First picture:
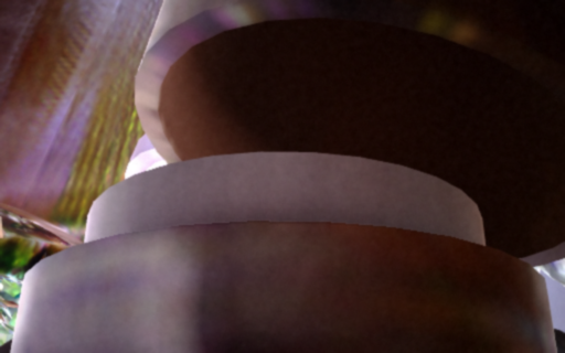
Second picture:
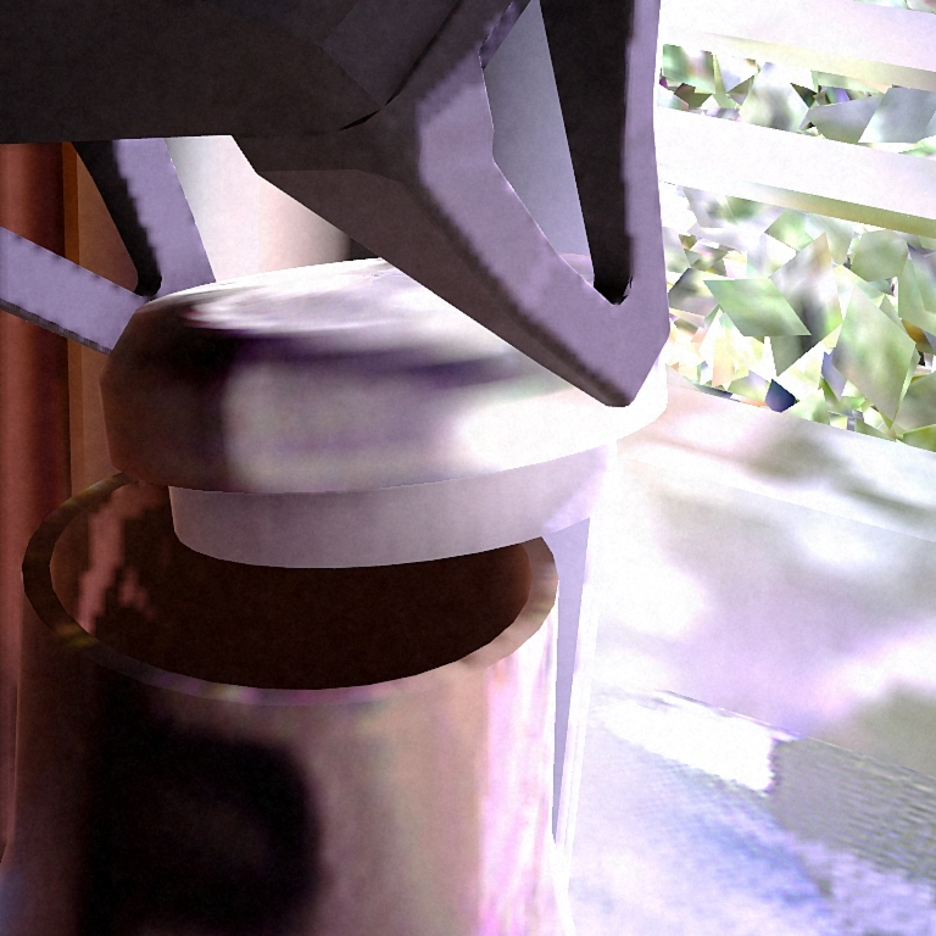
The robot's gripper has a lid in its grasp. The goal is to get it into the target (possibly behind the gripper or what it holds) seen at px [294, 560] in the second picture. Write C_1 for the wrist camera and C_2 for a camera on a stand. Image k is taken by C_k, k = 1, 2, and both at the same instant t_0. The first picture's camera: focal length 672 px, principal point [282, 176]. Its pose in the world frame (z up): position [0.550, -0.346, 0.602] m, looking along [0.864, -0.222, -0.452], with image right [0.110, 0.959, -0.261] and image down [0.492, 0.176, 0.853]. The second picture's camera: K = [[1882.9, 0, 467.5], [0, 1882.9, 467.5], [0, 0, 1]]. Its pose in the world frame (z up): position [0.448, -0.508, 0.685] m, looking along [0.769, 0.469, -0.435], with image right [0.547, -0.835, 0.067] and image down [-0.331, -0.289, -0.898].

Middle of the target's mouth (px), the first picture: [366, 171]
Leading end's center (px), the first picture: [284, 236]
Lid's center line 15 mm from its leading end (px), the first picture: [284, 323]
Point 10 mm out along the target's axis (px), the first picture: [353, 225]
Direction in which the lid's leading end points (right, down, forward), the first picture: [0.01, -0.91, 0.41]
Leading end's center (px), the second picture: [397, 501]
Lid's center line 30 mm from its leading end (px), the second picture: [376, 302]
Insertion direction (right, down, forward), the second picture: [-0.07, 0.90, 0.43]
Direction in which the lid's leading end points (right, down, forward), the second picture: [0.09, 0.97, 0.24]
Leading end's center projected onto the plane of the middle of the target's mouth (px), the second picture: [393, 563]
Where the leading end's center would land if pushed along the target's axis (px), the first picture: [299, 184]

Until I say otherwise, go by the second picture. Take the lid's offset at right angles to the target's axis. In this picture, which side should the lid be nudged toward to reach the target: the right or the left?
It should be nudged toward the left.

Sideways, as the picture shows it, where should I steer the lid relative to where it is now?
Further left

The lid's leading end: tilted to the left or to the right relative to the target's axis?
Right

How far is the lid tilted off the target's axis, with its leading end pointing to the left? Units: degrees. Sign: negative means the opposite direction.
-9

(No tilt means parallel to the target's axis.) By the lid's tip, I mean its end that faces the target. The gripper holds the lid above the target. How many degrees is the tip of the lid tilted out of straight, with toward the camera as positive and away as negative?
+13°
